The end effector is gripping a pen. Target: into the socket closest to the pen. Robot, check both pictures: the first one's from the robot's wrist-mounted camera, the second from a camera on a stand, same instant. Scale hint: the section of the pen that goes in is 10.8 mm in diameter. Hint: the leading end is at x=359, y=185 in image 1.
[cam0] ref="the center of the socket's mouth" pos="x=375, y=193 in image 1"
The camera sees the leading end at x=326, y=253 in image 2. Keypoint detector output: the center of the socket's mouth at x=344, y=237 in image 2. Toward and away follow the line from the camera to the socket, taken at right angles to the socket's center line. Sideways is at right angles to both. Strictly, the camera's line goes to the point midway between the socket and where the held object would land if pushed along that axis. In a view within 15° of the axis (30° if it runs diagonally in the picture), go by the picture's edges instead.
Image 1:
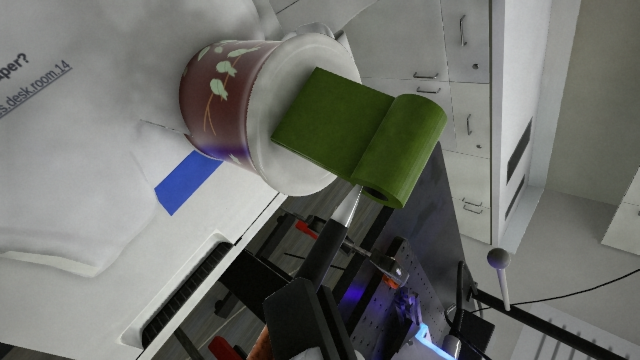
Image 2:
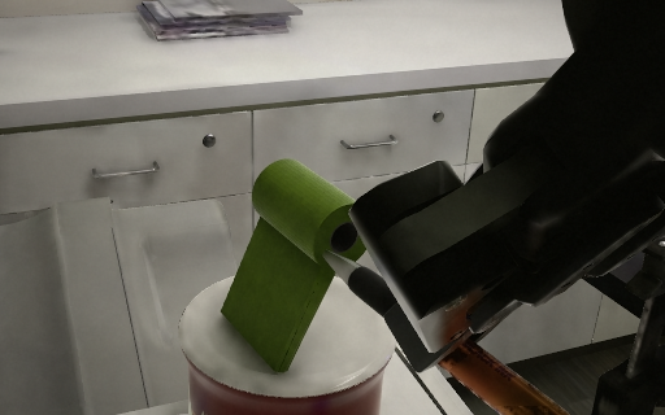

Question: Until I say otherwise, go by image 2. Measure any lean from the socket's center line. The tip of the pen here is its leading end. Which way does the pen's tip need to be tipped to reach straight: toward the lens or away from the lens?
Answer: Away from the lens, by 4°.
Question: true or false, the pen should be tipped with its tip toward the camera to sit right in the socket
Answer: false
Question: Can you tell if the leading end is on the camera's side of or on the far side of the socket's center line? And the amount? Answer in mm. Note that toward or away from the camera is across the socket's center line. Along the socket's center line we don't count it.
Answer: 4.0 mm to the camera's side
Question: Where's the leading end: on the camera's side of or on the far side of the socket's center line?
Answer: Camera's side
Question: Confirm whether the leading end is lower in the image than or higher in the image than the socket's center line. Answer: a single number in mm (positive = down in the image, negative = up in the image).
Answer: 8.8
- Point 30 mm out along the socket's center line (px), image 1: x=344, y=251
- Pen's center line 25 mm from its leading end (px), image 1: x=332, y=235
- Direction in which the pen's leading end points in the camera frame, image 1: [0.50, -0.86, 0.13]
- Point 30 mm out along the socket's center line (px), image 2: x=393, y=274
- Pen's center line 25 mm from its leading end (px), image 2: x=368, y=286
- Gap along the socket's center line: 1.7 mm
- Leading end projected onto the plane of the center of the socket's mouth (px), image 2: x=323, y=251
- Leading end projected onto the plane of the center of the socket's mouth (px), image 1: x=361, y=182
